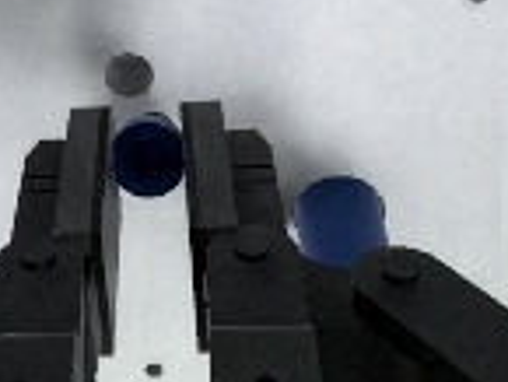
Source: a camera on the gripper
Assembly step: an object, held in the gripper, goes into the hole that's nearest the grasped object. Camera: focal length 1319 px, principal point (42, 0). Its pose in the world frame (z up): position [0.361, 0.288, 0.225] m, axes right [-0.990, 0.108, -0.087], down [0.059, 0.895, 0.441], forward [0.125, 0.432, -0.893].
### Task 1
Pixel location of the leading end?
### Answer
(154, 133)
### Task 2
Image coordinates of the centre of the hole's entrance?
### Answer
(128, 75)
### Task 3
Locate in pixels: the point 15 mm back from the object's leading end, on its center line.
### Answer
(151, 146)
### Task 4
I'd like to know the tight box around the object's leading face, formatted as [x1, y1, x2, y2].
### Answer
[131, 111, 176, 155]
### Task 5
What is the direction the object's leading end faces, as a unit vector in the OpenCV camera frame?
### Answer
[0.12, -0.05, 0.99]
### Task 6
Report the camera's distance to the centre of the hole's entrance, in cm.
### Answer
24.2 cm
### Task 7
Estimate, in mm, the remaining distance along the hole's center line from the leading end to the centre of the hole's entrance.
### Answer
5.8 mm
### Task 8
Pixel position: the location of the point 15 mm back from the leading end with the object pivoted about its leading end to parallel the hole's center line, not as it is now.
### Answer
(153, 180)
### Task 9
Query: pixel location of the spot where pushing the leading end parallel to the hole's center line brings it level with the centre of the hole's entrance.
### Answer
(154, 116)
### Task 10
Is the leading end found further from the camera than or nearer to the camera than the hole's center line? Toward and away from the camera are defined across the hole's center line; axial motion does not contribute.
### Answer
further
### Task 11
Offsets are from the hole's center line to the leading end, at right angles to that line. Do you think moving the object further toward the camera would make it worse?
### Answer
No
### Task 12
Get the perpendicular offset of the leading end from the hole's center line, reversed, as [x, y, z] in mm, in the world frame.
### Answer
[4.1, -9.0, 0.0]
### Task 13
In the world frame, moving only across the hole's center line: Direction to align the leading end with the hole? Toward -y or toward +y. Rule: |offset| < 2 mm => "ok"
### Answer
-y
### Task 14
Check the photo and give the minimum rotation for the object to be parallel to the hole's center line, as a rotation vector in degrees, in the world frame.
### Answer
[-23, 0, 0]
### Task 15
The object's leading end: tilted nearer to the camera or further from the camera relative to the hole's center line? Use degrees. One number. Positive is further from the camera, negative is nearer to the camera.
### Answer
23
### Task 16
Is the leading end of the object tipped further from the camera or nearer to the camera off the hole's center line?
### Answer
further
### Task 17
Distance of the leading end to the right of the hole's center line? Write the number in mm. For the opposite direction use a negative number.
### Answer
5.1
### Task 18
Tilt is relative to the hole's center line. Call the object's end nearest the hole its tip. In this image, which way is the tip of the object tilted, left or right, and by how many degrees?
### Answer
Right, 2 degrees
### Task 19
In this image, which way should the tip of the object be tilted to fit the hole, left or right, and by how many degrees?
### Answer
Left, 2 degrees
